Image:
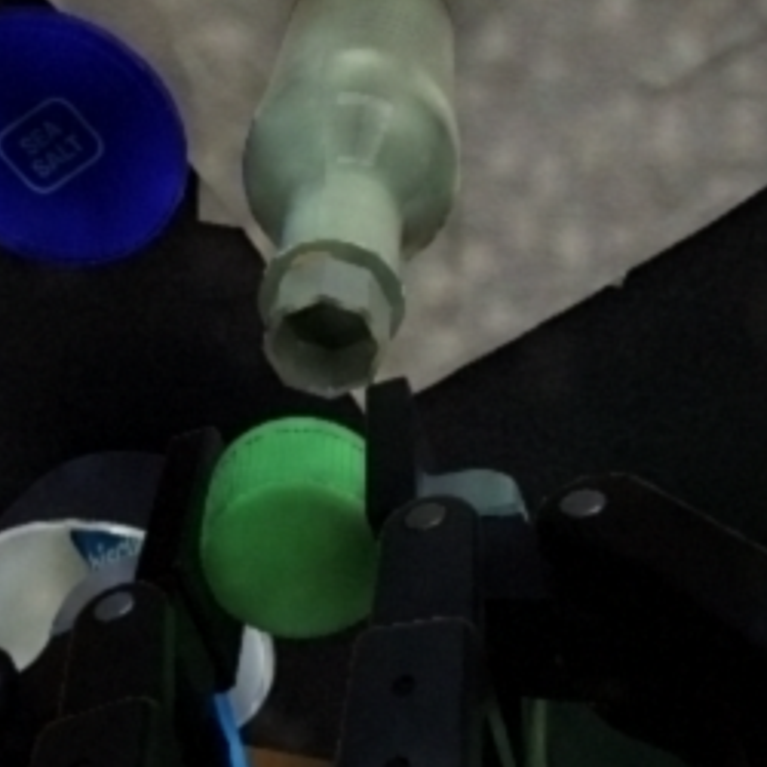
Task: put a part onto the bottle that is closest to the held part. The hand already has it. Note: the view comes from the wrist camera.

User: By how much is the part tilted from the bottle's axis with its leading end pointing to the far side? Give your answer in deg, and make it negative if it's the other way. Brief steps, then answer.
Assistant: If it were straight, the part would be seen about 43° from end-on
It's seen about 32° from end-on
Its back end leans 43 - 32 = 11° to the near side, so its leading end points to the far side
=> 11
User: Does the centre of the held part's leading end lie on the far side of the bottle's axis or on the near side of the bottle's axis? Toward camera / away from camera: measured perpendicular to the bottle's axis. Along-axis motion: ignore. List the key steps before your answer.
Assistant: Leading end at x=300, y=497, bottle at x=324, y=347
Gap along the axis ≈ 33.8 mm
Pushed straight on, it lands at x=323, y=360
Its miss has a component of 13.0 px to the far side
Scale that way ≈ 4.86 px/mm
Offset = 13.0 / 4.86 = 2.7 mm
=> Far side
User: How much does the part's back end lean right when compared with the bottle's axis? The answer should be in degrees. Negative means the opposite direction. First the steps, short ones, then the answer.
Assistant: Leading end at x=300, y=497
10 mm back along its center line: x=299, y=537
If it were straight, that would be at x=292, y=547
The difference has a component of 5.1 px right
At about 7.38 px/mm, that's 5.1 / 7.38 = 0.7 mm
Its back end leans asin(0.7 / 10) = 4° that way, so its leading end points left
=> 4
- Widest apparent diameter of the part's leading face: 182 px
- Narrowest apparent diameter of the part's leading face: 156 px
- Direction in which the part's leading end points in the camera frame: [-0.01, -0.37, 0.93]
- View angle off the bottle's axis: 35 degrees
